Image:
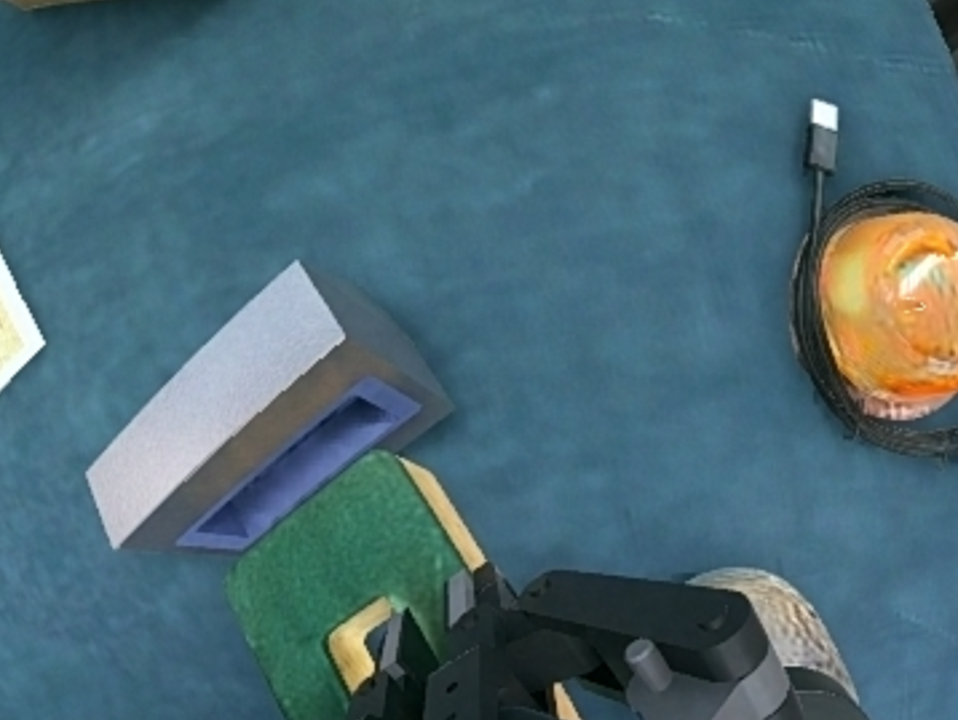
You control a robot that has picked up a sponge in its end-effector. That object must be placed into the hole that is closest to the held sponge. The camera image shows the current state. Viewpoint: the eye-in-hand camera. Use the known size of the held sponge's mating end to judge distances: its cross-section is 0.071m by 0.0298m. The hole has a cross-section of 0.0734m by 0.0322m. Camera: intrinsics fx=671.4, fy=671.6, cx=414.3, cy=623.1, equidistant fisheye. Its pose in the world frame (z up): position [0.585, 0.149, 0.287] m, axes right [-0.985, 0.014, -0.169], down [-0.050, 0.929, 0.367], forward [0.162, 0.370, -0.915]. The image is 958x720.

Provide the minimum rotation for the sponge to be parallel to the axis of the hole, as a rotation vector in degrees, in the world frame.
[-2, -1, -1]
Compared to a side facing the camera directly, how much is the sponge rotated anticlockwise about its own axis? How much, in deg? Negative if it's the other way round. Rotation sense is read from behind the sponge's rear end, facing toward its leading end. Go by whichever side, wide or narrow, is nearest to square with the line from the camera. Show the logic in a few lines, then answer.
Across its leading end, its midline runs from x=249, y=573 to x=397, y=454
Square to the camera, that would run from x=230, y=565 to x=408, y=469
So it's rolled about 24° anticlockwise
Final answer: 24
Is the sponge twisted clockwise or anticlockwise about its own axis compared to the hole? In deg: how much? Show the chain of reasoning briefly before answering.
Across its leading end, its midline runs from x=249, y=573 to x=397, y=454
Matched to the hole, that would run from x=251, y=573 to x=396, y=454
So it's rolled about 2° clockwise
Final answer: clockwise, 2 degrees
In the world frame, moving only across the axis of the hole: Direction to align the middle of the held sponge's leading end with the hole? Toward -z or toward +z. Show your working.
Move to the right ≈ -0.2 mm, along [-0.84, -0.41, -0.37]
Move further from the camera ≈ 5.5 mm, along [0.11, 0.53, -0.84]
z: -0.2 × -0.37 + 5.5 × -0.84 = -4.5 mm
Final answer: -z
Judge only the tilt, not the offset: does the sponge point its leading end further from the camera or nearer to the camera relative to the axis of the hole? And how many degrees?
further, 3 degrees
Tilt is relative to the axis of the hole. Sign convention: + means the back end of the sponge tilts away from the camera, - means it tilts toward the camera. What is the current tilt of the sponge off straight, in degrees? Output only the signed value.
-3
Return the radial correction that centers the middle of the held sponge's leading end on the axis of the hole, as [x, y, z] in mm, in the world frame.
[0.8, 3.0, -4.5]
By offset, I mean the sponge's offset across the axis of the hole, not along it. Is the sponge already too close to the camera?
Yes
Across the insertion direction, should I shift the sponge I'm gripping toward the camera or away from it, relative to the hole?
I should shift it away from the camera.
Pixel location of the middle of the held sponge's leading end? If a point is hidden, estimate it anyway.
x=319, y=516
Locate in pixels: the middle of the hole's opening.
x=295, y=473
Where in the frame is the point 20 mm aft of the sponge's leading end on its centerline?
x=346, y=568
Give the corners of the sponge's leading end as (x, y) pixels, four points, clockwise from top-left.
x=221, y=570, x=375, y=443, x=417, y=465, x=274, y=576
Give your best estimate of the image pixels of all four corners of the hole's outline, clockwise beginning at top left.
x=193, y=532, x=354, y=394, x=401, y=418, x=251, y=537
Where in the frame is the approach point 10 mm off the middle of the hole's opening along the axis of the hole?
x=308, y=497
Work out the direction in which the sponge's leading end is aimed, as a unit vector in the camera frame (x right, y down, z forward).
[-0.48, -0.85, 0.22]
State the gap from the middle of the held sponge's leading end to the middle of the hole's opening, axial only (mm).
20.0 mm
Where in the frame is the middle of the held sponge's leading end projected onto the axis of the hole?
x=321, y=522
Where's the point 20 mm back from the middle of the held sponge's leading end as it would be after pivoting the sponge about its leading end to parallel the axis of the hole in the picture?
x=346, y=569
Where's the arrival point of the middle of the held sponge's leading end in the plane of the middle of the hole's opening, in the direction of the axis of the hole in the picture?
x=293, y=467
